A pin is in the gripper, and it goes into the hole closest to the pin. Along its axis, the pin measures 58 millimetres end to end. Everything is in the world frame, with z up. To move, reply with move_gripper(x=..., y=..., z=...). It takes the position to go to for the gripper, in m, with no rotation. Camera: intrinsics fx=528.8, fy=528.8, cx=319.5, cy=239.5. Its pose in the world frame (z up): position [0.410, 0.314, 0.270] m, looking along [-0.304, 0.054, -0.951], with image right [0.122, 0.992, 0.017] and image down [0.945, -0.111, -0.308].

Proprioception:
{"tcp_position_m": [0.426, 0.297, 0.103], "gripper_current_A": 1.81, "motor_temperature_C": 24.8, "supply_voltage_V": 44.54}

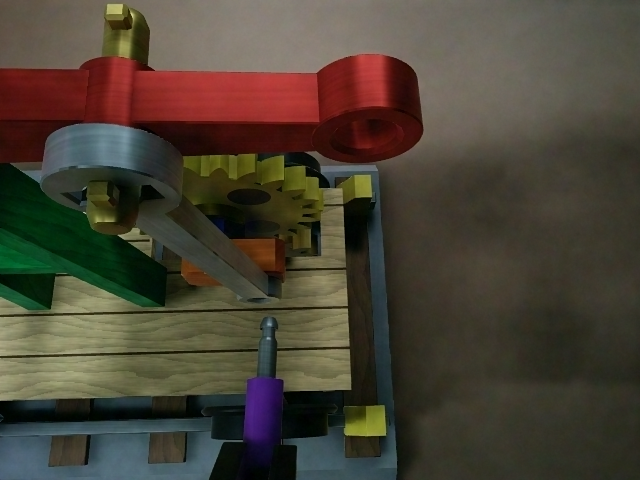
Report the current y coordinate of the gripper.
0.297 m
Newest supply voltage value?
44.54 V
